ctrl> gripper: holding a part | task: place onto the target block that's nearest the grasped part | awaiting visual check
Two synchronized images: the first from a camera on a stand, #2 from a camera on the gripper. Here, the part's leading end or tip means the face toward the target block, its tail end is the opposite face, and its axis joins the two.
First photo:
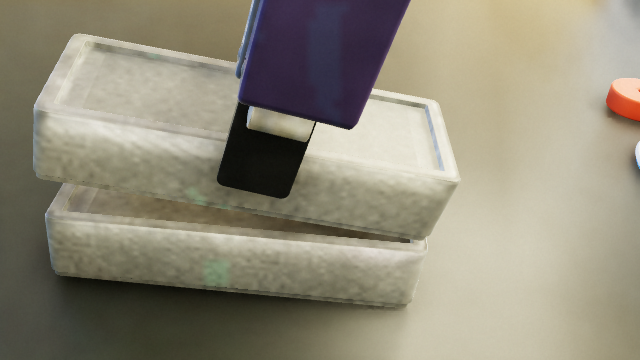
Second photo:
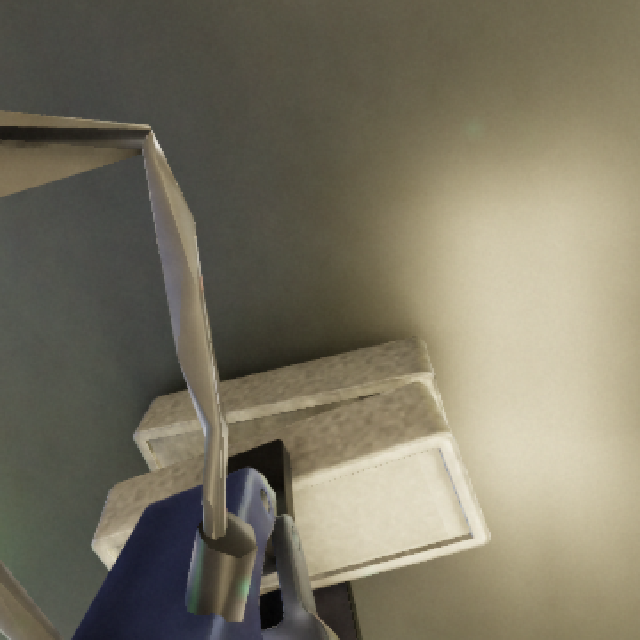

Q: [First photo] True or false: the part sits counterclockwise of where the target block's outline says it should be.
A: True.
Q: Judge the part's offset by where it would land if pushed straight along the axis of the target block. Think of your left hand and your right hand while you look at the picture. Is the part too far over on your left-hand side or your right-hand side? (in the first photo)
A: It's too far over on the left-hand side.
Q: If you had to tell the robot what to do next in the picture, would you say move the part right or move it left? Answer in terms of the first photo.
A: I'd say move it right.
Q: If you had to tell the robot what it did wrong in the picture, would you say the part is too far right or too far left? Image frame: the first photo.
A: I'd say it's too far left.
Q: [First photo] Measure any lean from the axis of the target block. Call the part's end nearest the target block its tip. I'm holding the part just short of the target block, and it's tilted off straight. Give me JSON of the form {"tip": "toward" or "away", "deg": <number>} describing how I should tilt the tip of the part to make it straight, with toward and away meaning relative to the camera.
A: {"tip": "toward", "deg": 4}
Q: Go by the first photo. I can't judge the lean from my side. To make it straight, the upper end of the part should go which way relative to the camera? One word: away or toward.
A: away
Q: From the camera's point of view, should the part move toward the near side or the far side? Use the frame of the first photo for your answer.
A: Toward the far side.
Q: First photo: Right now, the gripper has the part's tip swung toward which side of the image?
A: Left
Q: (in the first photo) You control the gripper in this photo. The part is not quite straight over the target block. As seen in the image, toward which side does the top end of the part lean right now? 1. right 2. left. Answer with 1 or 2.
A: 1
